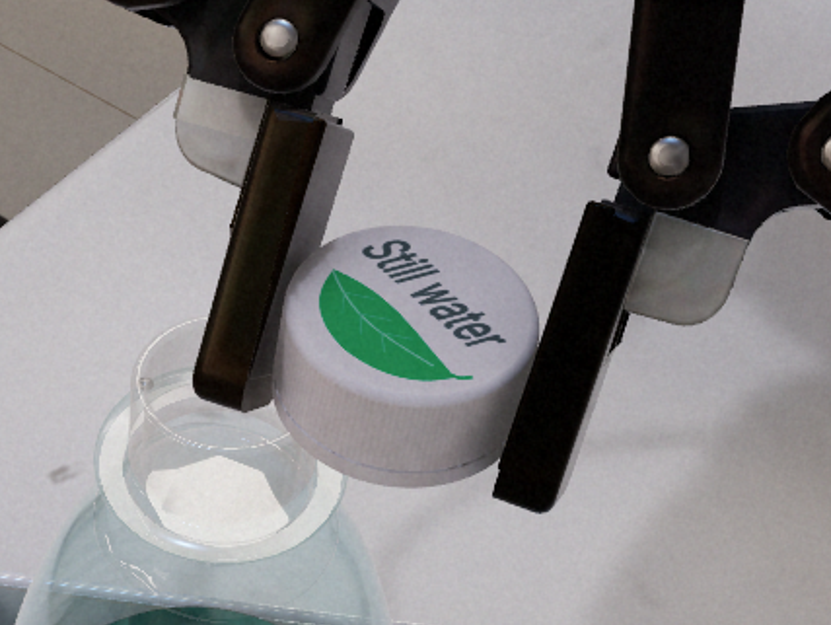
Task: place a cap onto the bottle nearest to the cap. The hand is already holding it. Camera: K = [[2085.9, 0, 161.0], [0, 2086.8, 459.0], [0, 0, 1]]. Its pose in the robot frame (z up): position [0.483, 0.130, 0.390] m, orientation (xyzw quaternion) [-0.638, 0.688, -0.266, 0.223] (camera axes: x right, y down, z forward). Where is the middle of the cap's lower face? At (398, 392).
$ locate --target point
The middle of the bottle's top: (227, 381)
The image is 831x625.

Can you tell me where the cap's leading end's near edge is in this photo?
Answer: (389, 488)
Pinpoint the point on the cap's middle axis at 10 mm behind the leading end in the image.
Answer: (407, 338)
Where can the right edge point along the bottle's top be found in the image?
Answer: (325, 393)
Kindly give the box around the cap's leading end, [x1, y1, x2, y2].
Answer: [271, 303, 525, 490]
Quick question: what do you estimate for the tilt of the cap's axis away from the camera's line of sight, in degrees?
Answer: 44
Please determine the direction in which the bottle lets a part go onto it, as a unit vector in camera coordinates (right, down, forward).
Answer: [-0.03, 0.65, 0.76]
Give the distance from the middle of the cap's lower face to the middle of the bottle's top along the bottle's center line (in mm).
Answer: 2.7
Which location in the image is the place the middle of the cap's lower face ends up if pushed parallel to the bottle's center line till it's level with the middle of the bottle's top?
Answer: (396, 406)
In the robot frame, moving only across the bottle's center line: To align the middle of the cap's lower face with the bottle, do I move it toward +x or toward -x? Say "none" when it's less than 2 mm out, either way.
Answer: +x
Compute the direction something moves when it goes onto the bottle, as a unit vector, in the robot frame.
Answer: [0.00, 0.00, -1.00]
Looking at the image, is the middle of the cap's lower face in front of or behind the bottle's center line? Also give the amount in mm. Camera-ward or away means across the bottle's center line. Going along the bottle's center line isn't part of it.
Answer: 0.8 mm in front
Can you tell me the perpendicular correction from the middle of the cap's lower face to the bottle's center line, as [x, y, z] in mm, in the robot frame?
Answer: [5.8, 21.4, 0.0]
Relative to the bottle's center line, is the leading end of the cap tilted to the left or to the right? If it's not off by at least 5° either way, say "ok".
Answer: ok
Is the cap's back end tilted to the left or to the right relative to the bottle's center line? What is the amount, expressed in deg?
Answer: 0°
